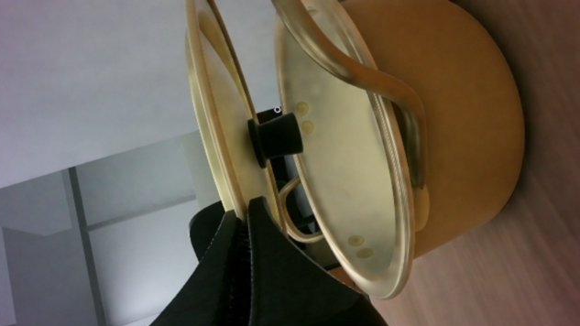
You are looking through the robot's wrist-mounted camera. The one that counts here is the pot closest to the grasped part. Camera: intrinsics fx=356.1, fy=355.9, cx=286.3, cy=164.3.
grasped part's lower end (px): (300, 130)
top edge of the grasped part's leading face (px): (295, 110)
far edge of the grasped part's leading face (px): (300, 131)
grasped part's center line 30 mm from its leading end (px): (247, 145)
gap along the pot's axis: 8.3 mm
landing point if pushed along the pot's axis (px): (314, 126)
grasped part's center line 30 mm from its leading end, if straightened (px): (247, 145)
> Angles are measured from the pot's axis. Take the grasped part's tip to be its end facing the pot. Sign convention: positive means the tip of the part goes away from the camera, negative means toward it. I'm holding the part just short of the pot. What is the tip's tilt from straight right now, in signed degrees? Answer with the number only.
-11
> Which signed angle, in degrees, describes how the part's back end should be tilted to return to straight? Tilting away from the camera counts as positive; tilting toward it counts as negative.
-11°
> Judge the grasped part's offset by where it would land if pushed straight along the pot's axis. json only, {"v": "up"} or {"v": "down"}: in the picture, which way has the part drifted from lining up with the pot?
{"v": "up"}
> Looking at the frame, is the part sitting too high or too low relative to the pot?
Too high
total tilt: 11 degrees
